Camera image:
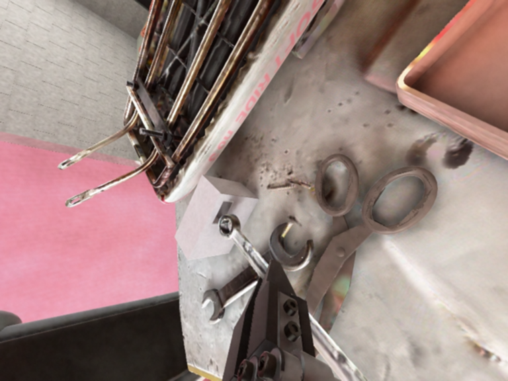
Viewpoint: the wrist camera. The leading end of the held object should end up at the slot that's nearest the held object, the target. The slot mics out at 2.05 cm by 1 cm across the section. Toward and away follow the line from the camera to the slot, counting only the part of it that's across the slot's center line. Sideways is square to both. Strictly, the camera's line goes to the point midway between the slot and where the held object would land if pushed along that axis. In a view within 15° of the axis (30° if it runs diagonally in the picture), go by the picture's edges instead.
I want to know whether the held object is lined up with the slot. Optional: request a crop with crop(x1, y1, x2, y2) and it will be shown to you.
crop(190, 180, 290, 280)
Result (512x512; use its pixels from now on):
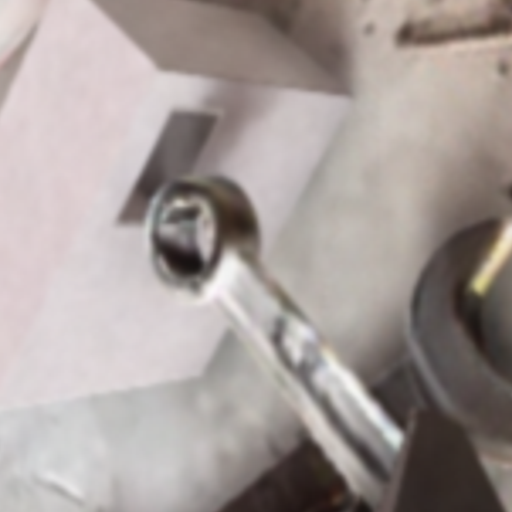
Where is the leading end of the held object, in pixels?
(170, 198)
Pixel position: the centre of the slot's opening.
(168, 168)
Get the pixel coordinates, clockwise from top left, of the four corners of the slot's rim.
(171, 110), (220, 114), (166, 221), (116, 222)
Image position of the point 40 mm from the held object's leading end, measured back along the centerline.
(331, 394)
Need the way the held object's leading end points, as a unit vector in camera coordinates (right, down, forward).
[-0.61, -0.54, 0.58]
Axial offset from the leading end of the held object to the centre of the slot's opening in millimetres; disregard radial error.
4.2 mm
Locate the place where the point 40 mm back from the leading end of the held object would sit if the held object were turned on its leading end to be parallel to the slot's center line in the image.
(333, 385)
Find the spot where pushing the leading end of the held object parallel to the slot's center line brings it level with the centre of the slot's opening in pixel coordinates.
(156, 182)
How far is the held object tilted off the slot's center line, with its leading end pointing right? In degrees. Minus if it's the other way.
1
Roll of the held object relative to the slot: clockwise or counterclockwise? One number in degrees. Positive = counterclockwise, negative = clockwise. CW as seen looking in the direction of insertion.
6
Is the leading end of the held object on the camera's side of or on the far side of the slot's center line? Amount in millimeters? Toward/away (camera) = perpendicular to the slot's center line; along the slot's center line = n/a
Far side, 0.7 mm
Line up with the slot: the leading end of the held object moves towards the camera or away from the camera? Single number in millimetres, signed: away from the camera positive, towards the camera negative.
-0.7
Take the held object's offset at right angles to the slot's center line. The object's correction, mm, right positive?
2.9 mm
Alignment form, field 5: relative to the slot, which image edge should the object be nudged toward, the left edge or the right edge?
Right edge
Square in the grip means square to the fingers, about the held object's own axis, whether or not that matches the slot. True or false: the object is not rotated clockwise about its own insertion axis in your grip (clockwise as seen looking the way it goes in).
True
